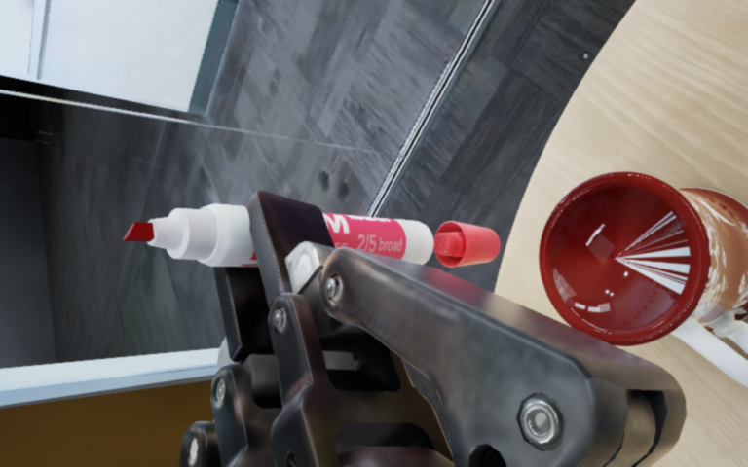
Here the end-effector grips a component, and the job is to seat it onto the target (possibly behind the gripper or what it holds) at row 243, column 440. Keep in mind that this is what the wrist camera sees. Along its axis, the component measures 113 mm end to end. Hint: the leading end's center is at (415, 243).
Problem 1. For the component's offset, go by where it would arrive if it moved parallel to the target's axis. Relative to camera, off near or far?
Far
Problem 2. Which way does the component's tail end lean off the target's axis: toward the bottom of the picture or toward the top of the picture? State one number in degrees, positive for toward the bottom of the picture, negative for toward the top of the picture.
0
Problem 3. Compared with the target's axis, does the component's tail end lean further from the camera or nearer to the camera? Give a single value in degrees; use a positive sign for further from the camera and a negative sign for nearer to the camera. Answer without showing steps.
-11
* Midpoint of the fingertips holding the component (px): (262, 230)
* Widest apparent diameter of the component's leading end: 46 px
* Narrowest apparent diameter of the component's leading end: 37 px
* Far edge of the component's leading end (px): (397, 243)
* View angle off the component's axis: 37°
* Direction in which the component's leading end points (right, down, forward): [0.66, 0.04, 0.75]
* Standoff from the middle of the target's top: 10.1 mm
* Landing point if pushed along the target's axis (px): (434, 244)
